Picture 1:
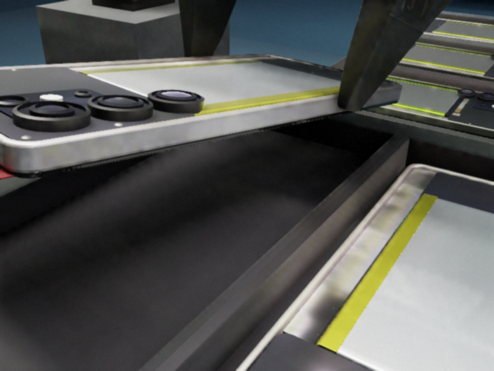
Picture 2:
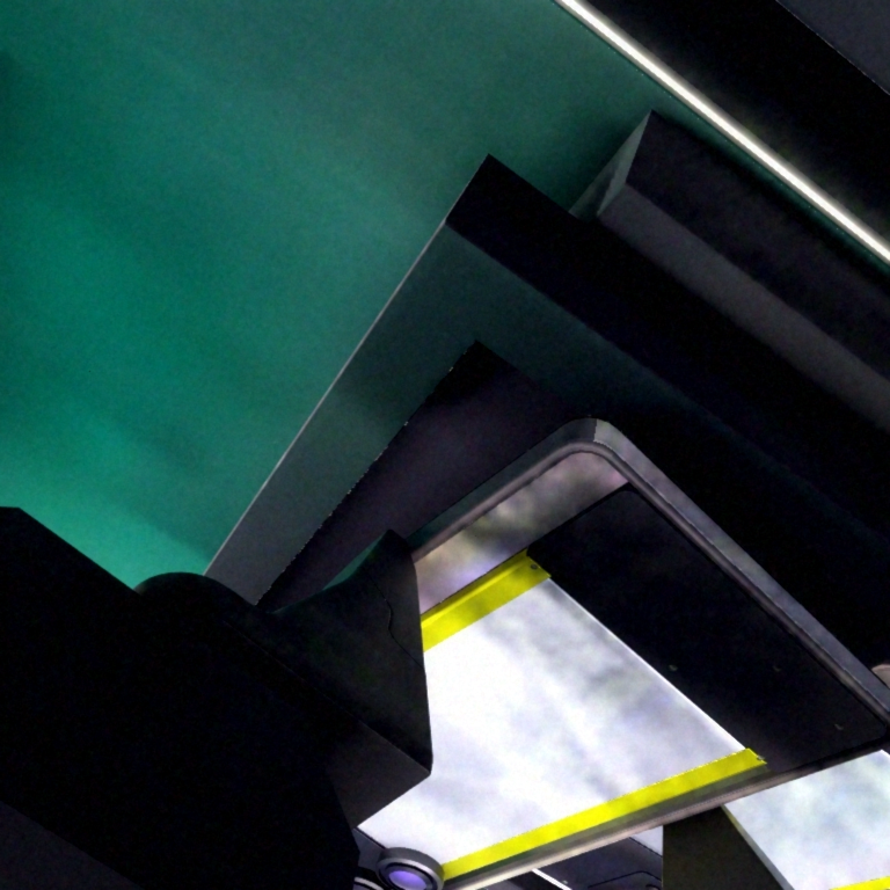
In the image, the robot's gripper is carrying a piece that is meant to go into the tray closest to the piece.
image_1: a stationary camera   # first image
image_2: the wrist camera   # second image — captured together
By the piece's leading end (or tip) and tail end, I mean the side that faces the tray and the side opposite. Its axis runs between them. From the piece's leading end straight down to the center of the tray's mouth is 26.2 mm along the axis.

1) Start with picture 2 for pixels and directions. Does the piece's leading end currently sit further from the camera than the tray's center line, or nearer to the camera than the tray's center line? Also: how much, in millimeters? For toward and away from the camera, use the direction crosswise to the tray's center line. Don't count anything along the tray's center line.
14.6 mm nearer

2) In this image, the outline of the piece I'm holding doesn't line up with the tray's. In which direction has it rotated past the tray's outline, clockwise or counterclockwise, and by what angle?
Clockwise, 10°.

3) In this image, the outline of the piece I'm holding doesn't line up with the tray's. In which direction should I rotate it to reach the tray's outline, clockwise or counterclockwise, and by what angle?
Counterclockwise, 10°.

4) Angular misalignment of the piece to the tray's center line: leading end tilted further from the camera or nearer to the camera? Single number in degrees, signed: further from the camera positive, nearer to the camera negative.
+8

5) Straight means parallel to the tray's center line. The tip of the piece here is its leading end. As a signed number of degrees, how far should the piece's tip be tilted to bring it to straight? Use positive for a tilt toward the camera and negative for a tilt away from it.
+8°

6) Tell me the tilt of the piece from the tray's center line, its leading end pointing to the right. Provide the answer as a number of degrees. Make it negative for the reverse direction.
-3

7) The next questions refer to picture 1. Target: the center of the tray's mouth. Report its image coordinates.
[181, 185]

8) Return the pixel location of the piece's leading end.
[191, 101]

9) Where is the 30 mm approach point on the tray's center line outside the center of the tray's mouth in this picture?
[176, 105]

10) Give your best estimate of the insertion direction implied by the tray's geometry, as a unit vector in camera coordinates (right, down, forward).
[-0.01, 0.88, 0.48]

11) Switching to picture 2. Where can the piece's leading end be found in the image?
[417, 738]

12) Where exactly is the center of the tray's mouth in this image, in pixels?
[444, 669]

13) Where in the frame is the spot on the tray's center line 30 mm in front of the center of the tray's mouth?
[402, 783]

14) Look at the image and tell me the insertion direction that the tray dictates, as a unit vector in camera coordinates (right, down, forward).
[0.31, -0.65, 0.69]

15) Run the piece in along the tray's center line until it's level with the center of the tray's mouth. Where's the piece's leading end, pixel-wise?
[454, 638]

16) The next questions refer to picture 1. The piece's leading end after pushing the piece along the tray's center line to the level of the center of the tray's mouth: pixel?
[194, 167]

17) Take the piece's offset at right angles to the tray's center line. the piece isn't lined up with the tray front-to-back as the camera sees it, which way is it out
back, away from the camera
